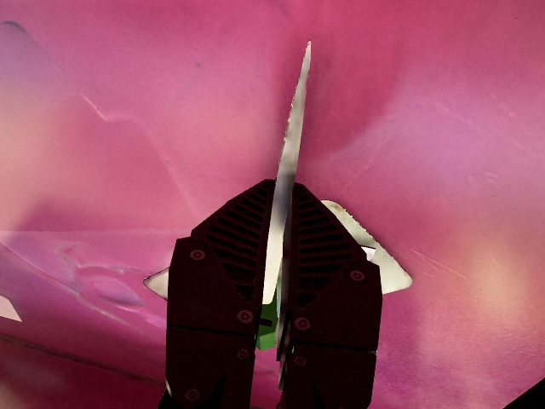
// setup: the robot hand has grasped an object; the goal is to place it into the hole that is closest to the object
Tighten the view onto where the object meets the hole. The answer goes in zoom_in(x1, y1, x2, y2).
zoom_in(230, 250, 330, 350)
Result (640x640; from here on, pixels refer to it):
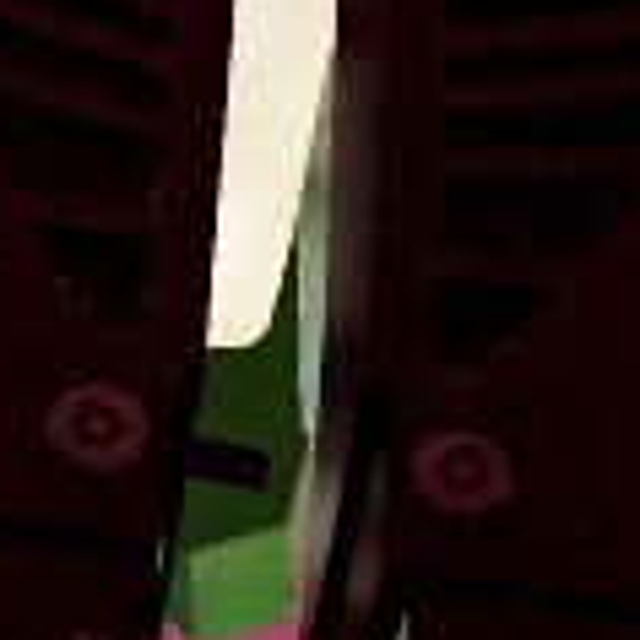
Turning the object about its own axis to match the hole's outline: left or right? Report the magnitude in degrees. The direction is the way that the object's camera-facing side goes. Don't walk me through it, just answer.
Left, 15°
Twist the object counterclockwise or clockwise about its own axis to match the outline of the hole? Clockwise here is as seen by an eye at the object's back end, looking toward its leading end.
Clockwise
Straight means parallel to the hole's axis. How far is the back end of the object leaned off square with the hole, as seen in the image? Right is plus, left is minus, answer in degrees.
8°
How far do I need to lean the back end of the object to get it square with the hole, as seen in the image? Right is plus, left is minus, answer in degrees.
-8°
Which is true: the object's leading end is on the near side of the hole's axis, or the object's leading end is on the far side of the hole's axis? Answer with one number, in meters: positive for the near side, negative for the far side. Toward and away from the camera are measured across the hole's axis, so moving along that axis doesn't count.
-0.0022
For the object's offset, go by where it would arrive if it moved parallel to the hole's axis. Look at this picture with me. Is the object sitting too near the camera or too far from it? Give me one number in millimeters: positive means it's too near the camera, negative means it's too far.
-2.2 mm
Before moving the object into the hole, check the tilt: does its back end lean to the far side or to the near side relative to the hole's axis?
Far side
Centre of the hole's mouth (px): (213, 460)
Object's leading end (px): (217, 336)
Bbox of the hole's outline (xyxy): [155, 430, 271, 491]
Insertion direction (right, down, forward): [0.02, 0.68, 0.74]
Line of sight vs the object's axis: 35°
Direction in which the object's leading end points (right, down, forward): [-0.12, 0.73, 0.68]
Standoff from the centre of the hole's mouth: 0.0160 m
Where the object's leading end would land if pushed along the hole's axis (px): (224, 436)
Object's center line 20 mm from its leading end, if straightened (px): (208, 197)
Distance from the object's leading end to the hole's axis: 0.0024 m
